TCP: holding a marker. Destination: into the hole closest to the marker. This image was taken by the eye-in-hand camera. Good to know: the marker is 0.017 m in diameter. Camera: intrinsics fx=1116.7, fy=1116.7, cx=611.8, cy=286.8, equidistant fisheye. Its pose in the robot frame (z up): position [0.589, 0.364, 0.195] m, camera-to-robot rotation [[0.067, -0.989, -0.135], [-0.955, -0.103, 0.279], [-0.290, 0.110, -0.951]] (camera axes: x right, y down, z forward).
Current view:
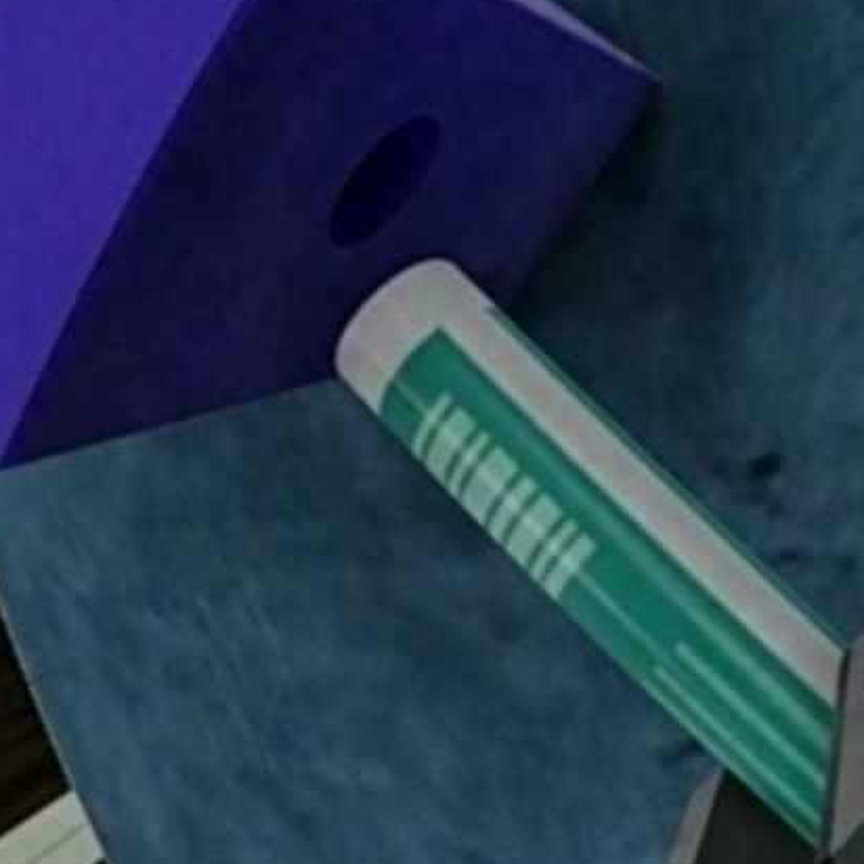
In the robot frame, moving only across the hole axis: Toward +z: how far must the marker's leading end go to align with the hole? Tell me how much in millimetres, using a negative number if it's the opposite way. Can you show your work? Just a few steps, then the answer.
Move toward the bottom of the picture ≈ -11.0 mm, along [-0.80, 0.49, 0.36]
Move further from the camera ≈ 2.3 mm, along [-0.31, 0.19, -0.93]
z: -11.0 × 0.36 + 2.3 × -0.93 = -6.1 mm
So: -6.1
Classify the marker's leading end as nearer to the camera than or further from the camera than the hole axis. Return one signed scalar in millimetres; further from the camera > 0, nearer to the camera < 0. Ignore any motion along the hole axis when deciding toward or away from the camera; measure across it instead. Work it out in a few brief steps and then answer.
Leading end at (395, 318), hole at (385, 182)
Gap along the axis ≈ 11.8 mm
Pushed straight in, it lands at (318, 253)
Its miss has a component of 7.7 px nearer to the camera
Scale that way ≈ 3.36 px/mm
Offset = 7.7 / 3.36 = 2.3 mm
So: -2.3
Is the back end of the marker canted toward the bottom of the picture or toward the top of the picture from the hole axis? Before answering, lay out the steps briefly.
Leading end at (395, 318)
50 mm back along its center line: (731, 652)
If it were straight, that would be at (762, 612)
The difference has a component of 47.0 px toward the bottom of the picture
At about 9.89 px/mm, that's 47.0 / 9.89 = 4.8 mm
Its back end leans asin(4.8 / 50) = 6° that way, so its leading end points toward the top of the picture
So: down
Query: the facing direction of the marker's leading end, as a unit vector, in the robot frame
[0.56, 0.82, -0.14]
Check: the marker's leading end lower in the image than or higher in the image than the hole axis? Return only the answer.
lower
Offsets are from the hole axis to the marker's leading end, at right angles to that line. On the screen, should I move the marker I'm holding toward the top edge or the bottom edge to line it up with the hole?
top
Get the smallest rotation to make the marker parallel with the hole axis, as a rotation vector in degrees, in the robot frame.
[7, -4, 3]
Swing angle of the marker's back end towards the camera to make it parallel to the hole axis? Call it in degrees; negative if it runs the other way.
-7
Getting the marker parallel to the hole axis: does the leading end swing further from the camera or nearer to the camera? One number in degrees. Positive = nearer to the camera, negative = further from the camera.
7
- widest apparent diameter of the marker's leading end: 156 px
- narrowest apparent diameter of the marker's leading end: 63 px
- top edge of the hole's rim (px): (437, 120)
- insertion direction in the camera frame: [-0.78, -0.60, 0.17]
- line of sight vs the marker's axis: 66°
